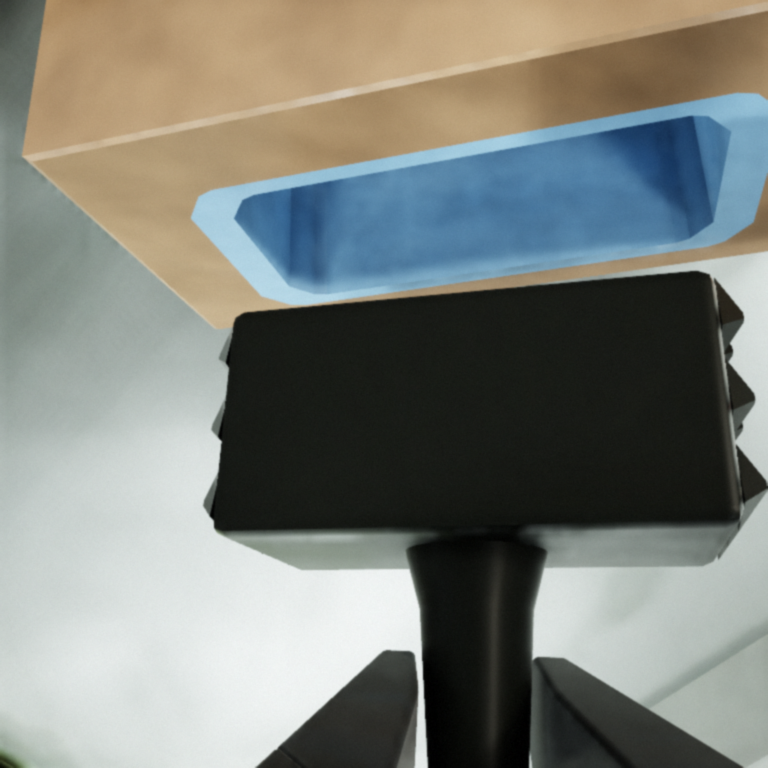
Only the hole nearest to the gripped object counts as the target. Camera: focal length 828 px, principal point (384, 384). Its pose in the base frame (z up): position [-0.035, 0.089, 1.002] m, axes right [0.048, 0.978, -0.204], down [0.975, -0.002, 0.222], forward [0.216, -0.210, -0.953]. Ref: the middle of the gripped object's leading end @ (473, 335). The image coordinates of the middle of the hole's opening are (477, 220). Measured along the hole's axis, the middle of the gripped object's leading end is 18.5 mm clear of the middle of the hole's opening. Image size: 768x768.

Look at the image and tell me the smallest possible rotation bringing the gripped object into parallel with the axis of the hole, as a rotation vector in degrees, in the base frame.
[-2, 1, 3]
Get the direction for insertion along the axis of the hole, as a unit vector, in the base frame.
[-0.84, -0.10, -0.54]
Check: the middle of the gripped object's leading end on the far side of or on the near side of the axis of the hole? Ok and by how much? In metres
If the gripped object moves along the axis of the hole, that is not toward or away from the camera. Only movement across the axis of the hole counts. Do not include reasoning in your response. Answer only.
near side, 0.0004 m
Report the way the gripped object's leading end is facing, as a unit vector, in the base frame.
[-0.83, -0.04, -0.55]
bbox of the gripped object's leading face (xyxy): [225, 261, 721, 386]
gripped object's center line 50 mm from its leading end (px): (477, 724)
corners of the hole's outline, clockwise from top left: (219, 201), (736, 107), (710, 237), (299, 298)
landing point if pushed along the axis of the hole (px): (465, 220)
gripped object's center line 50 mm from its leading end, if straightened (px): (500, 724)
